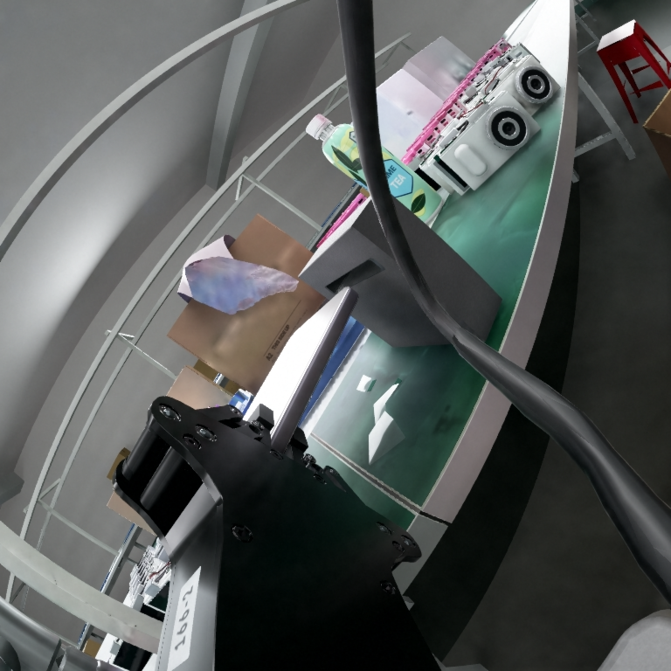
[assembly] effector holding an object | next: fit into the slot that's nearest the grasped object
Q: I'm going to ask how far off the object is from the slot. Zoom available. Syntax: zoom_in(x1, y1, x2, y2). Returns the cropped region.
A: zoom_in(210, 210, 460, 460)
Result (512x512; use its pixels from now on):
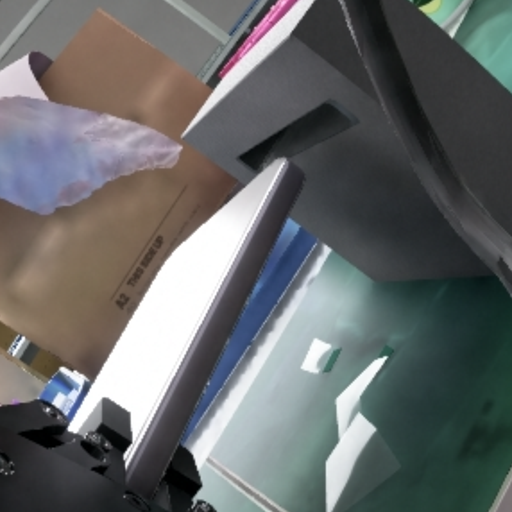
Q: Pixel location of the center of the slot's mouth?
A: (287, 142)
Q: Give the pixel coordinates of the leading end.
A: (233, 214)
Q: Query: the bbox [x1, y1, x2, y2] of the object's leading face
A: [177, 156, 302, 261]
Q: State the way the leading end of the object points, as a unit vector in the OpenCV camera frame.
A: [0.35, -0.71, 0.61]
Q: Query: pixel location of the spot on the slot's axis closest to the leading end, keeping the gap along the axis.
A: (239, 216)
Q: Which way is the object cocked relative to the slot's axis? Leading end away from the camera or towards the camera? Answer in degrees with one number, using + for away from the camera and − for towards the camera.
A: 24.6
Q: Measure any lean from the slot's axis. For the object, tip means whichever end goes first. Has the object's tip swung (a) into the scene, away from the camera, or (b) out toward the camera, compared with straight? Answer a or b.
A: a
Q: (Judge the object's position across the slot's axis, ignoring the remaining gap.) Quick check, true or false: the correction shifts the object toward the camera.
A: True
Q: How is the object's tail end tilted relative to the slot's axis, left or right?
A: right
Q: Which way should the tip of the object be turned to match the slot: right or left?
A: Right
